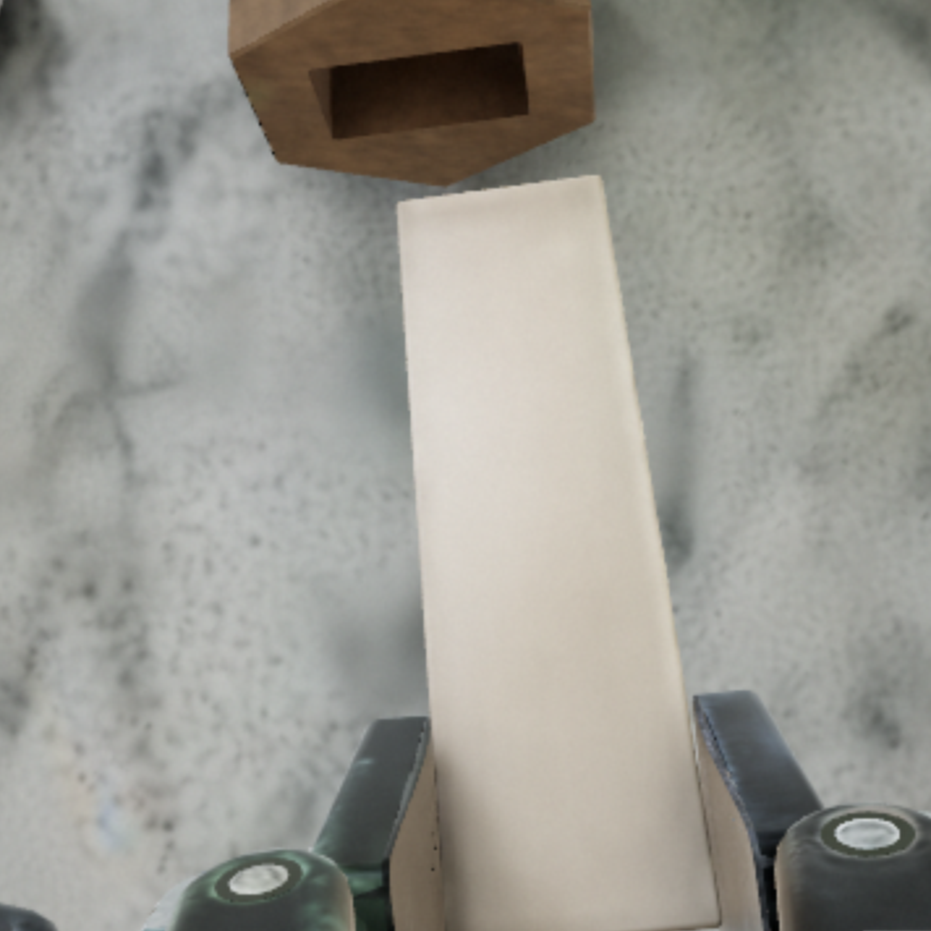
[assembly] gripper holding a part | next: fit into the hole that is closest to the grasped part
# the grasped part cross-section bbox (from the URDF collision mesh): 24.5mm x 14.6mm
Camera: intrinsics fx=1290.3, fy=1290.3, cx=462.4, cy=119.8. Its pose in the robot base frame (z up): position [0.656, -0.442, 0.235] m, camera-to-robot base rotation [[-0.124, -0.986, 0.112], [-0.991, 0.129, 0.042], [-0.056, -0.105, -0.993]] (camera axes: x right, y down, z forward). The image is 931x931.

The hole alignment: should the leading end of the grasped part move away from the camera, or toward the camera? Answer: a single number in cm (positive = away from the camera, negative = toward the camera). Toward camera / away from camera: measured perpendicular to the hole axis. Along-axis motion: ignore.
-0.16

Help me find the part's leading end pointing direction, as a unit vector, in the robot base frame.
[0.90, 0.00, -0.43]

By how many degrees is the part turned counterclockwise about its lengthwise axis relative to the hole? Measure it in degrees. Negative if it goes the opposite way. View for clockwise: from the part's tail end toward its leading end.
1

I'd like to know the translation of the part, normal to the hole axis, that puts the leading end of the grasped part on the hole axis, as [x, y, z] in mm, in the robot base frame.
[0.9, 8.5, 1.9]

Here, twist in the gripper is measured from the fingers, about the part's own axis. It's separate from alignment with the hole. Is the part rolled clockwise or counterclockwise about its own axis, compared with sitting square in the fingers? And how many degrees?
counterclockwise, 2 deg

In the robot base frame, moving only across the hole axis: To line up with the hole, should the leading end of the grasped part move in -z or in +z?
+z

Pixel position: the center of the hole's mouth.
(422, 93)

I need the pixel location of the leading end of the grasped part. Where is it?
(503, 214)

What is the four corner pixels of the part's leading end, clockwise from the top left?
(395, 200), (601, 172), (604, 227), (414, 252)

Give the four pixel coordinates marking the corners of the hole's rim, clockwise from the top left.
(306, 69), (522, 41), (530, 114), (332, 140)

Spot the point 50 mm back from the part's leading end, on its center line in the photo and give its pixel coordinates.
(553, 645)

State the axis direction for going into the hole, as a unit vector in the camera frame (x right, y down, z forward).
[-0.09, -0.84, 0.54]

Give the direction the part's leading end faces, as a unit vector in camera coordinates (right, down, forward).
[-0.09, -0.85, 0.53]

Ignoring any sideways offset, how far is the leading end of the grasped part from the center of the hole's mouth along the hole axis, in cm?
1.79 cm

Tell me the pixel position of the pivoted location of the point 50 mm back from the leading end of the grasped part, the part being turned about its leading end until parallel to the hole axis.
(554, 644)

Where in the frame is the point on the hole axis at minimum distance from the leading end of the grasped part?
(433, 214)

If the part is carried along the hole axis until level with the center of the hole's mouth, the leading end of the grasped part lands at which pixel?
(489, 93)
